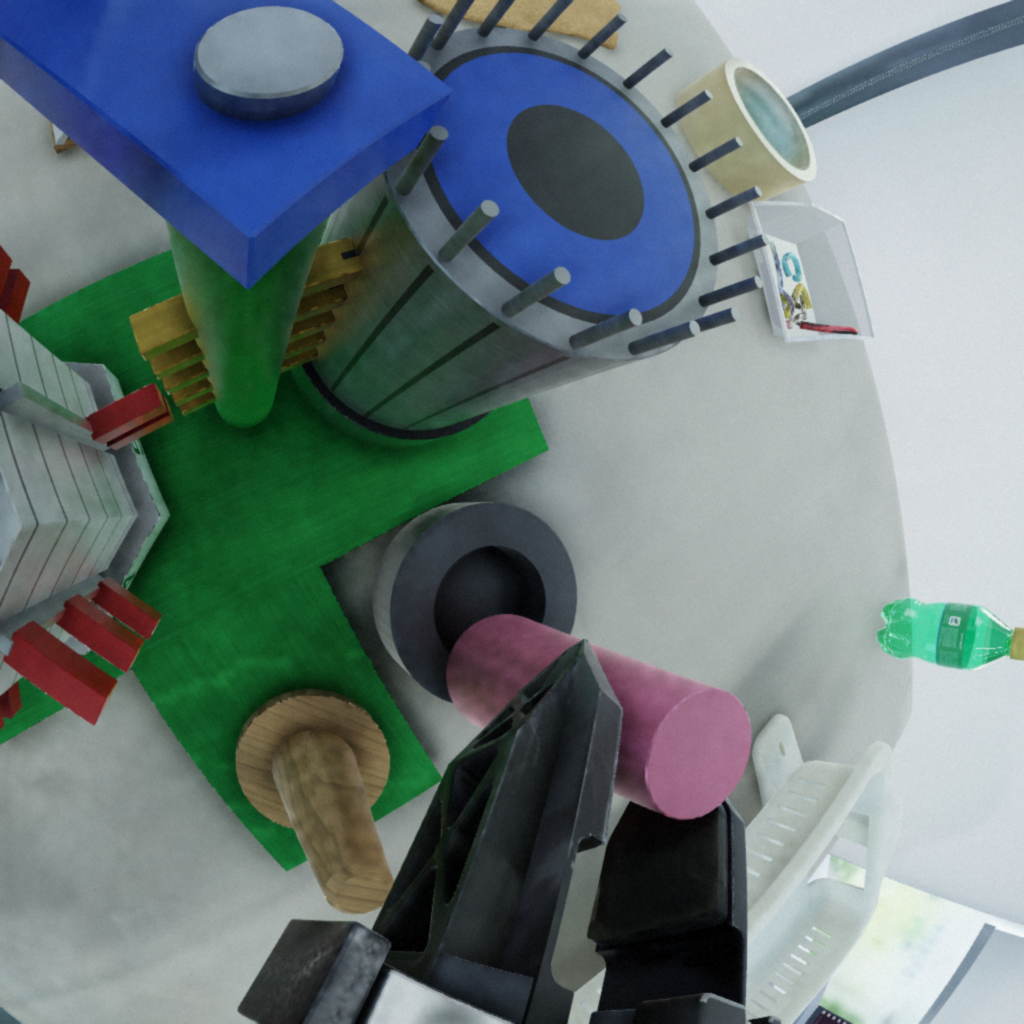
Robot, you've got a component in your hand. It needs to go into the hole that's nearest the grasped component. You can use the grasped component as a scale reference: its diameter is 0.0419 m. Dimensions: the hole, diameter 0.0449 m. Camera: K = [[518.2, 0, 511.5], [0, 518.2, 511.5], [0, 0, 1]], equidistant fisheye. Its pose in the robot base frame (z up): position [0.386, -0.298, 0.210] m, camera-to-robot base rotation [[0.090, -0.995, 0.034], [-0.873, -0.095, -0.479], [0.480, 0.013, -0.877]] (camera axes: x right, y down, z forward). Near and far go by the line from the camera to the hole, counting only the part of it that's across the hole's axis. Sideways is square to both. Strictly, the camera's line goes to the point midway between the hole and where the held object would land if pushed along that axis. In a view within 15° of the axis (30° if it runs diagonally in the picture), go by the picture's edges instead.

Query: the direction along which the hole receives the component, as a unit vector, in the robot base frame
[0.00, 0.00, -1.00]

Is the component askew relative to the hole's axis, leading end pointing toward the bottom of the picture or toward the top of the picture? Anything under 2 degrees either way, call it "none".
down

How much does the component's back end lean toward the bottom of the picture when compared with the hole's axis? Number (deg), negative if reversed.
-3

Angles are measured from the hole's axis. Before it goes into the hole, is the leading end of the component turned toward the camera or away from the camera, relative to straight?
away

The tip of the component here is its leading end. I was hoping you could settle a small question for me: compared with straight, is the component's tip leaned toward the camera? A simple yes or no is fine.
No

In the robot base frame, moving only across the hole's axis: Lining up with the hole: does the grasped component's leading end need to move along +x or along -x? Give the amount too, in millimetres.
+x, 21.5 mm

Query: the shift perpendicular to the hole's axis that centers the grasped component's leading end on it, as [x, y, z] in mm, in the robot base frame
[21.5, 1.5, 0.0]

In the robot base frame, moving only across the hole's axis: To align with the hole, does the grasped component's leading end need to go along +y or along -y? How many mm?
+y, 1.5 mm

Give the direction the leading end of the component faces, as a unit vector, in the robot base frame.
[-0.14, -0.17, -0.98]
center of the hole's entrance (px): (492, 608)
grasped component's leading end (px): (505, 673)
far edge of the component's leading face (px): (554, 695)
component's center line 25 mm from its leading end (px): (531, 685)
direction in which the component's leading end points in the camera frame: [-0.34, 0.14, 0.93]
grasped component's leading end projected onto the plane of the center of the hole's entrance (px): (491, 665)
